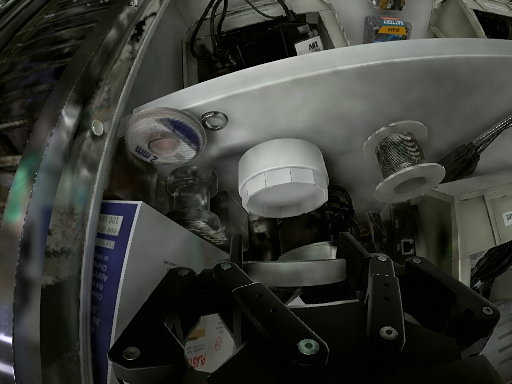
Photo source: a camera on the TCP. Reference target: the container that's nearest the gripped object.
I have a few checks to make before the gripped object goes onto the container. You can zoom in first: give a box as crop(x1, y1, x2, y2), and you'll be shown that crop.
crop(190, 130, 370, 310)
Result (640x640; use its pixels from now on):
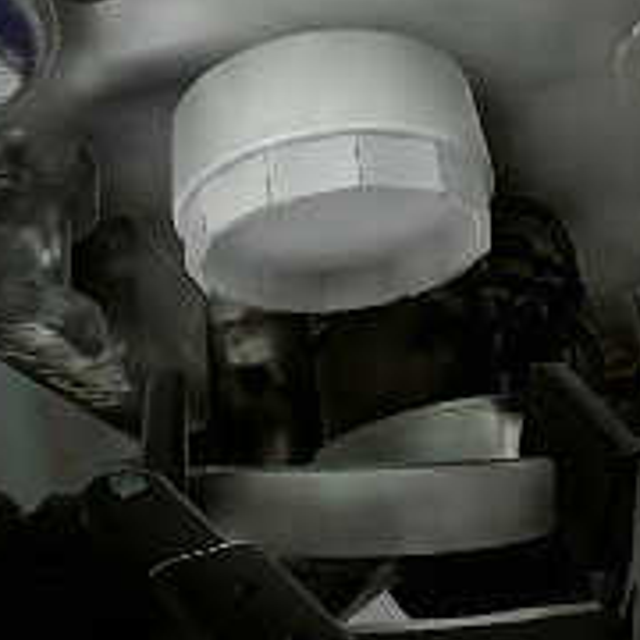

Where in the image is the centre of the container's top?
(342, 259)

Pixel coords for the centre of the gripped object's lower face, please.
(366, 464)

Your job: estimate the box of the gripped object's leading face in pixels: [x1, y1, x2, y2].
[178, 455, 553, 472]

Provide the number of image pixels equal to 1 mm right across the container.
5.4

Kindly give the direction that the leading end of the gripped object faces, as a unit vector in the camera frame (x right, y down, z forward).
[-0.01, -0.97, 0.24]

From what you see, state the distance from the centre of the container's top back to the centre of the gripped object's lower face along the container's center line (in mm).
38.6 mm

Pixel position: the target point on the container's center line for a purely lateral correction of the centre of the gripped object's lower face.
(367, 465)

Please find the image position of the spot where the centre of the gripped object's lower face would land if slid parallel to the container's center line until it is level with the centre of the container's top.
(340, 258)

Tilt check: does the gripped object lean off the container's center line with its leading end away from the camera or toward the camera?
toward

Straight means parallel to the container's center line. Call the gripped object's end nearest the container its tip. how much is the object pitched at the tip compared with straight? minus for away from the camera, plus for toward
+12°

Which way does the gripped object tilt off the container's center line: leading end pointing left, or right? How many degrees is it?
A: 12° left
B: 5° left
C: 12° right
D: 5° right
D

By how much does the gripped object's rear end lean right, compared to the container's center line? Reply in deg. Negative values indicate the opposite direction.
-5

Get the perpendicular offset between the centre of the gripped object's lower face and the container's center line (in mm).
0.5 mm
